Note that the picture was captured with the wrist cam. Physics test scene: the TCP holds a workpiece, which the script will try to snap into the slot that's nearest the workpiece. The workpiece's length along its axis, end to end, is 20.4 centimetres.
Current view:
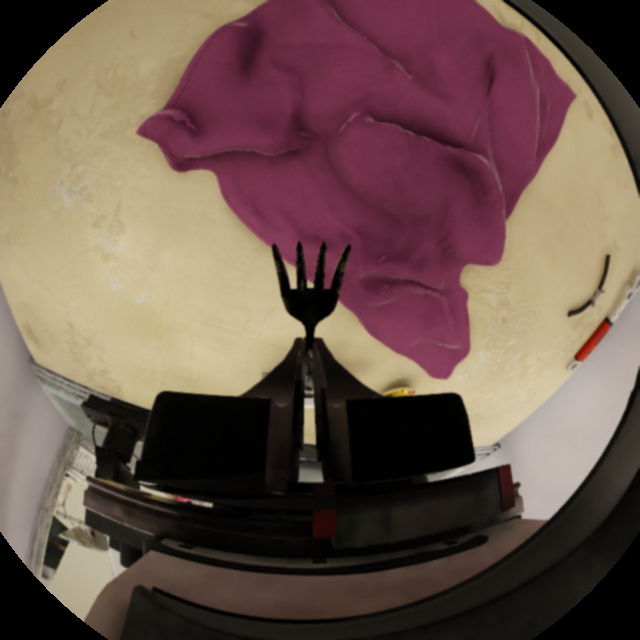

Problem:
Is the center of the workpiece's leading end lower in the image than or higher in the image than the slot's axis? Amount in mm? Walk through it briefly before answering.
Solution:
Leading end at (309, 390), slot at (307, 395)
Gap along the axis ≈ 0.4 mm
Pushed straight in, it lands at (309, 390)
Its miss has a component of 4.8 px up in the image
Scale that way ≈ 1.0 px/mm
Offset = 4.8 / 1.0 = 4.8 mm
Answer: higher, 4.8 mm

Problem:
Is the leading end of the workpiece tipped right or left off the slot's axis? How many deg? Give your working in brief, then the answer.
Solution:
Leading end at (309, 390)
50 mm back along its center line: (309, 378)
If it were straight, that would be at (310, 381)
The difference has a component of 0.3 px left
At about 1.25 px/mm, that's 0.3 / 1.25 = 0.2 mm
Its tail end leans asin(0.2 / 50) = 0° that way
Answer: 0°

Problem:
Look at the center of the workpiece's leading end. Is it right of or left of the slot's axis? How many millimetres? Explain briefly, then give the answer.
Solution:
Leading end at (309, 390), slot at (307, 395)
Gap along the axis ≈ 0.4 mm
Pushed straight in, it lands at (309, 390)
Its miss has a component of 1.7 px right
Scale that way ≈ 1.02 px/mm
Offset = 1.7 / 1.02 = 1.7 mm
Answer: right, 1.7 mm

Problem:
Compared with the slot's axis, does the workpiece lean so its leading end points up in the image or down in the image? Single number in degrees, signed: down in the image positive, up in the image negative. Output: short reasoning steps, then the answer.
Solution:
Leading end at (309, 390)
50 mm back along its center line: (309, 378)
If it were straight, that would be at (310, 381)
The difference has a component of 3.7 px up in the image
At about 1.22 px/mm, that's 3.7 / 1.22 = 3.0 mm
Its tail end leans asin(3.0 / 50) = 3° that way, so its leading end points down in the image
Answer: +3

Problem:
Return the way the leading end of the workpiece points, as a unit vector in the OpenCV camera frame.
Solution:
[-0.04, 0.46, 0.89]

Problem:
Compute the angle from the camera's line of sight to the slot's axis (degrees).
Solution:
7°

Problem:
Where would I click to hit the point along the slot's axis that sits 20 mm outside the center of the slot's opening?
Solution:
(307, 392)

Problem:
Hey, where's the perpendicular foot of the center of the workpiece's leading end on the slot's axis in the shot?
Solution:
(307, 395)
